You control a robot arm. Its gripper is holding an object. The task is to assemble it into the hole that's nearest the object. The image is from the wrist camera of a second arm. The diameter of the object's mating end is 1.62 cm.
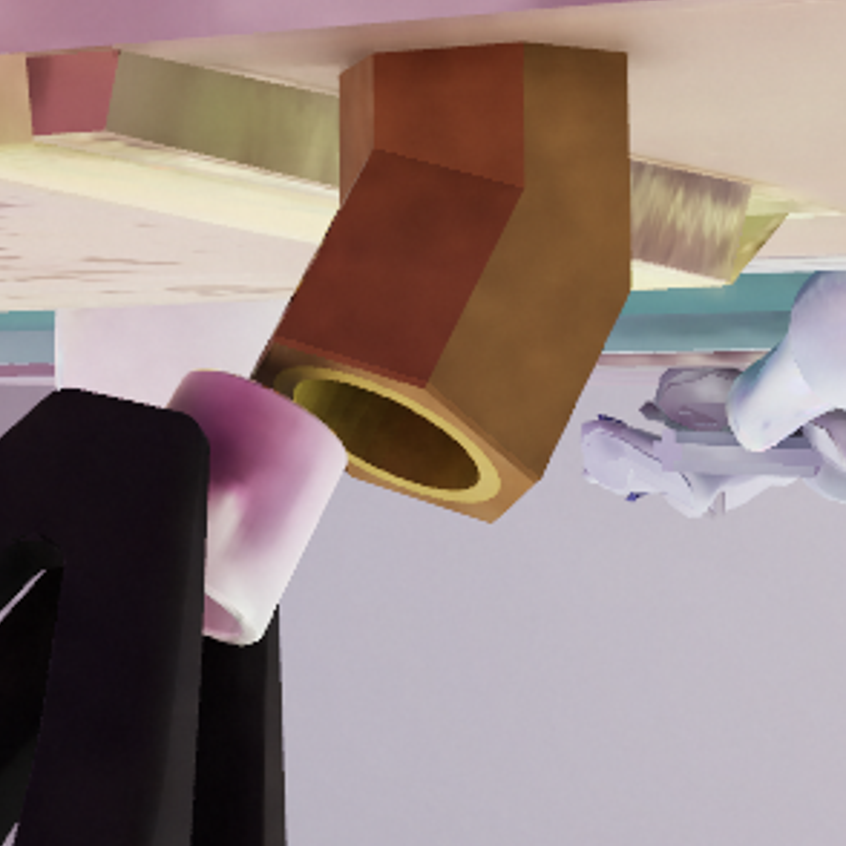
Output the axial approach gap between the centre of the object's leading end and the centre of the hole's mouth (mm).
3.3 mm

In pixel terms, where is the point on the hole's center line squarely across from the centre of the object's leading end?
[369, 468]

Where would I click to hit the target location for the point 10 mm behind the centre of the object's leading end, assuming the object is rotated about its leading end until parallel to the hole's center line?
[213, 518]

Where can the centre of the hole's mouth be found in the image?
[385, 435]

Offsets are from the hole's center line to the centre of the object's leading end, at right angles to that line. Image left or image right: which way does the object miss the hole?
Image left

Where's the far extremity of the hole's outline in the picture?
[368, 464]

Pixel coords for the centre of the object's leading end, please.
[266, 418]

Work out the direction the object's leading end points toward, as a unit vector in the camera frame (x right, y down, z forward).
[0.46, -0.81, 0.37]
